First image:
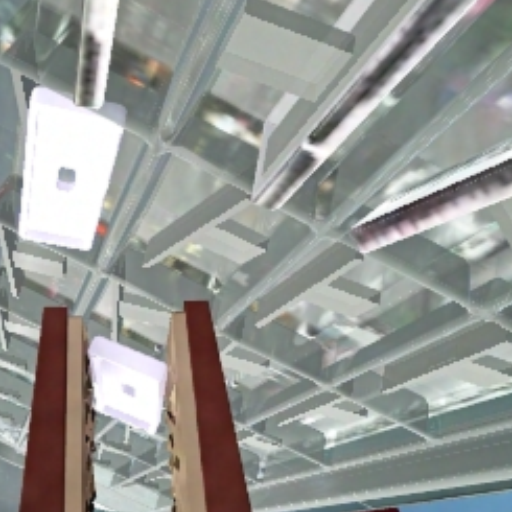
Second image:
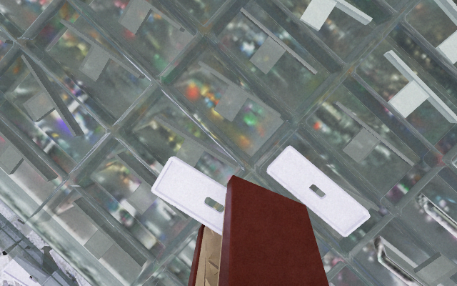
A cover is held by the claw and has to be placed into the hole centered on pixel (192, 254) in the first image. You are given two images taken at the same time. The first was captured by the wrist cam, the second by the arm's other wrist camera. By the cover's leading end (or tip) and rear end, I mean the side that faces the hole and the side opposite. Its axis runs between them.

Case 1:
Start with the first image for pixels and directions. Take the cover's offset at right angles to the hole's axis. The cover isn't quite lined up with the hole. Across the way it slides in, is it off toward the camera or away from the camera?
away
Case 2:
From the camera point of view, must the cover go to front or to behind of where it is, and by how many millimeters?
To front, 25 mm
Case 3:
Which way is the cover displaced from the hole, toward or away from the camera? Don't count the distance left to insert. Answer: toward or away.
away
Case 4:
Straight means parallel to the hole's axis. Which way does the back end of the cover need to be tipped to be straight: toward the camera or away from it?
The back end needs to be tipped toward the camera.
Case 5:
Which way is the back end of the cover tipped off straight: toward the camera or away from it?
The back end is tipped away from the camera.
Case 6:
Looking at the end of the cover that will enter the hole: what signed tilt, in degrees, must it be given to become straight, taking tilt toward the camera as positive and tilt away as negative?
-1.8°
